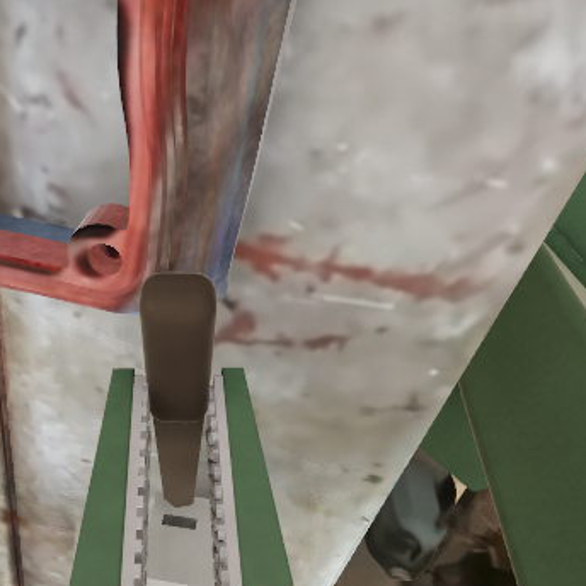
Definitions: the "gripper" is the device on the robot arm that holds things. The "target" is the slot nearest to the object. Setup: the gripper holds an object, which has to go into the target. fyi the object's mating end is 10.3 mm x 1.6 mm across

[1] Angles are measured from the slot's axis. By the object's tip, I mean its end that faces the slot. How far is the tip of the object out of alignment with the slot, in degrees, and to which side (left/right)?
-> 2 degrees, left
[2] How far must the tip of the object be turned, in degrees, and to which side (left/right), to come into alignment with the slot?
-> 2 degrees, right
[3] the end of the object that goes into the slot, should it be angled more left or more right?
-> right
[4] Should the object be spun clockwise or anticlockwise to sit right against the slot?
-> clockwise
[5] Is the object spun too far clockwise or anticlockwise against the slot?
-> anticlockwise
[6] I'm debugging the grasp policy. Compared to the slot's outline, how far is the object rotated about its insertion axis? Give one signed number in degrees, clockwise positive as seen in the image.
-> -9°
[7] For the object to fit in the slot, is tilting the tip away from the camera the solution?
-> No
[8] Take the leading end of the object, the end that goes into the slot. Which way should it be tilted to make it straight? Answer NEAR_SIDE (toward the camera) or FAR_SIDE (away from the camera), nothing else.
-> NEAR_SIDE
